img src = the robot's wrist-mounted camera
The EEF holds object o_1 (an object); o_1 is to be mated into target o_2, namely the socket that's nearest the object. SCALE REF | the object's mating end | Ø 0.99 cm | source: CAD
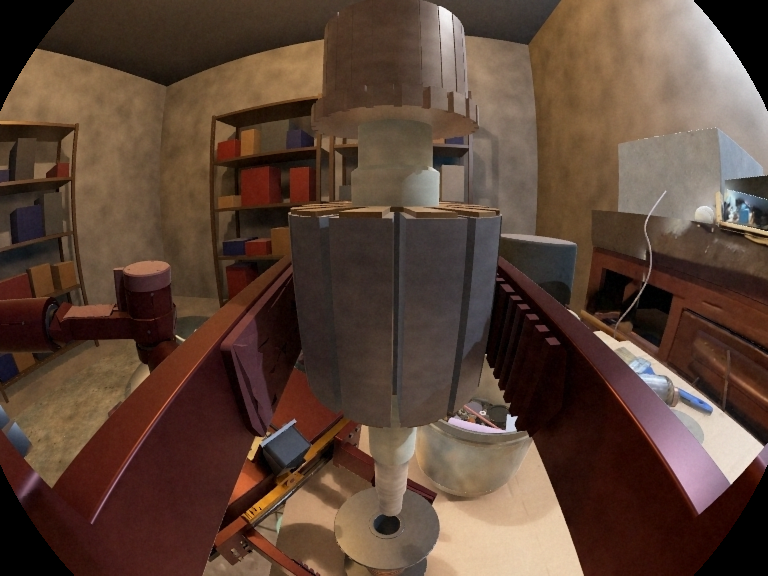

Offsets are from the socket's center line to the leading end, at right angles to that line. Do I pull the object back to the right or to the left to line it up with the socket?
left
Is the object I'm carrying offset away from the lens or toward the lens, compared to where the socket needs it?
It's offset toward the lens.
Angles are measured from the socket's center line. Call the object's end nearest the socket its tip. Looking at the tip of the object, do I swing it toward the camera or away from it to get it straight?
Toward
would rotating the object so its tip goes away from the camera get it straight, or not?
no
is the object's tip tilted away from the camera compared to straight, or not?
yes
